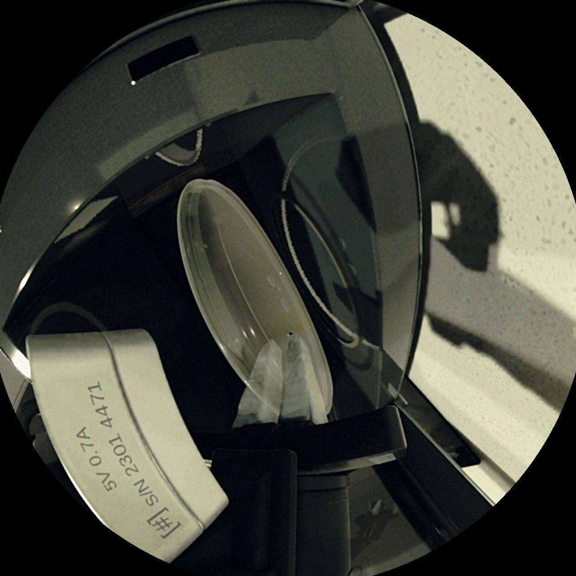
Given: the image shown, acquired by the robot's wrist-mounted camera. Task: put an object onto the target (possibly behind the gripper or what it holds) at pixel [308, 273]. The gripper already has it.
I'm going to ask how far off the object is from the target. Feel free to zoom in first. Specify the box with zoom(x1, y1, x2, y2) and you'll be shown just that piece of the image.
zoom(130, 100, 450, 420)
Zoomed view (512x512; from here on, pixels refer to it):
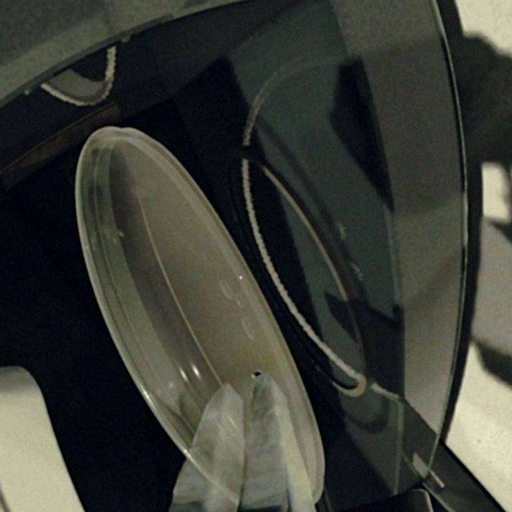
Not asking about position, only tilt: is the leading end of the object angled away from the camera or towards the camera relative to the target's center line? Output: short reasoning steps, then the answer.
If it were straight, the object would be seen about 85° from end-on
It's seen about 99° from end-on
Its back end leans 99 - 85 = 14° away from the camera, so its leading end points towards the camera
Answer: towards
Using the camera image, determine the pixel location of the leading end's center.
[245, 302]
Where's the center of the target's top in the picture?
[285, 278]
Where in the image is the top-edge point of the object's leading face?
[168, 149]
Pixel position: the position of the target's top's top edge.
[223, 165]
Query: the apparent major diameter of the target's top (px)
275 px
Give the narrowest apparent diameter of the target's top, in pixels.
69 px
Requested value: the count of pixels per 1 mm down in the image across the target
1.4
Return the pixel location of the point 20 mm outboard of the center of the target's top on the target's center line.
[259, 291]
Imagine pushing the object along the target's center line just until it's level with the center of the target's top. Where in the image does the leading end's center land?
[286, 280]
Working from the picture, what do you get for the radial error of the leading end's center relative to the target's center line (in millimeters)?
2.0 mm
